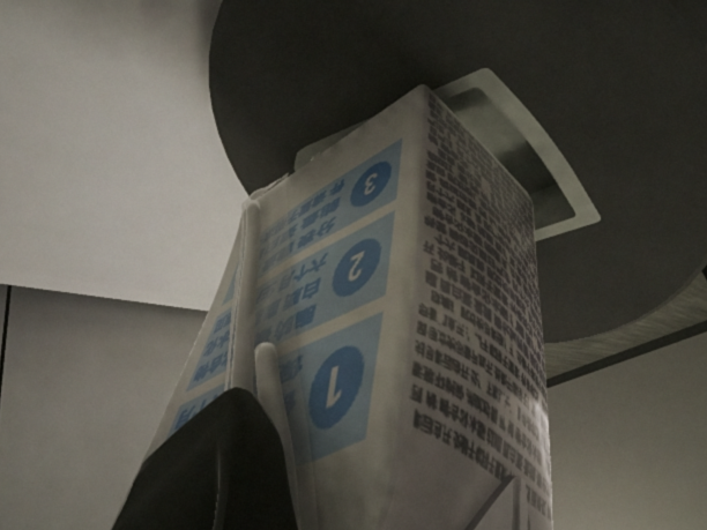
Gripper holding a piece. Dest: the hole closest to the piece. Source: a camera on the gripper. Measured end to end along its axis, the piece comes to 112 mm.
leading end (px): [377, 197]
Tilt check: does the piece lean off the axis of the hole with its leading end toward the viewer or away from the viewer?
away
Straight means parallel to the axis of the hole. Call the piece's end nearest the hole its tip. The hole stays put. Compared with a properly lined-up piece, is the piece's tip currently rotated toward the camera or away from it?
The tip is rotated 13° away from the camera.
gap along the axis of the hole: 11.9 mm
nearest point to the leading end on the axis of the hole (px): [408, 218]
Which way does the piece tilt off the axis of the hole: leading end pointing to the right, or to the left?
left
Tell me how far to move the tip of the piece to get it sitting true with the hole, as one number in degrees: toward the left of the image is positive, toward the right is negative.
-13°
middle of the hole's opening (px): [424, 190]
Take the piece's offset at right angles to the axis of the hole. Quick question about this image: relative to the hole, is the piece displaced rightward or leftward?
It's displaced leftward.
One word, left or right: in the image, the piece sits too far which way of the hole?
left
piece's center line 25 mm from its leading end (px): [363, 261]
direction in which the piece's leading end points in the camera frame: [0.17, -0.70, 0.69]
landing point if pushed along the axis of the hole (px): [395, 169]
